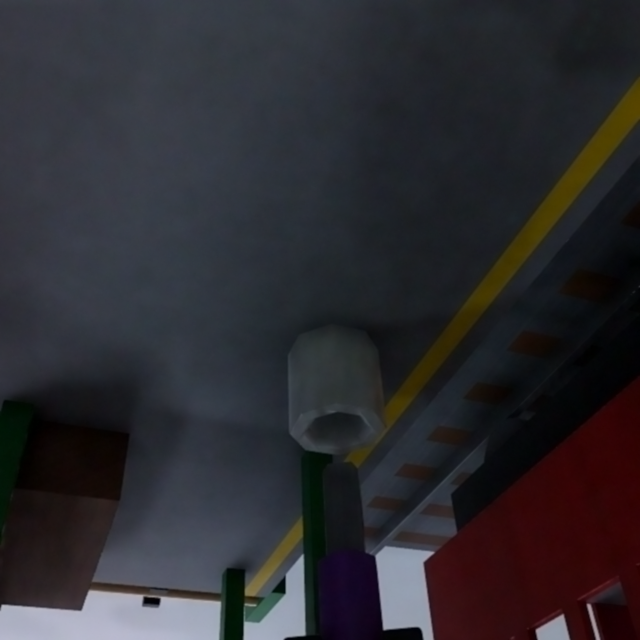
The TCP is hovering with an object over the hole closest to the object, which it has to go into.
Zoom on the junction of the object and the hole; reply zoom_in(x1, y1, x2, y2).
zoom_in(190, 360, 440, 610)
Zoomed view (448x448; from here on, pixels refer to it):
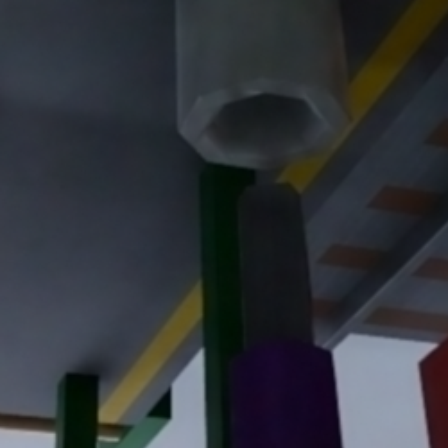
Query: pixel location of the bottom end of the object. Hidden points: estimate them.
(270, 195)
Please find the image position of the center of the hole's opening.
(265, 127)
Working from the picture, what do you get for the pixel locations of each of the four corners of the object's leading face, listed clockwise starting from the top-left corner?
(241, 182), (294, 177), (299, 207), (247, 213)
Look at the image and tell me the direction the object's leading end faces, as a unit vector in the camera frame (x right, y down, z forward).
[-0.04, -0.68, 0.73]
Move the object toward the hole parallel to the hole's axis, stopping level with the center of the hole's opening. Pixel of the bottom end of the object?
(266, 124)
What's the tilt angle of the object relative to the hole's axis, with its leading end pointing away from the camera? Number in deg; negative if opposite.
7
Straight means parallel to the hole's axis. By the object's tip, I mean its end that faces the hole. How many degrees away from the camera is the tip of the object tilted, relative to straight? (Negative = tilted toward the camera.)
7°
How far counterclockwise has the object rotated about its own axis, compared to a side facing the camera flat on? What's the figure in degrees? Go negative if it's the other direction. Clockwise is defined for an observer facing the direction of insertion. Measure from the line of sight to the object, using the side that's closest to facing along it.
4
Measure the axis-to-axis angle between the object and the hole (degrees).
7°
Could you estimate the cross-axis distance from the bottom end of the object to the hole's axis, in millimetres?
0.7 mm
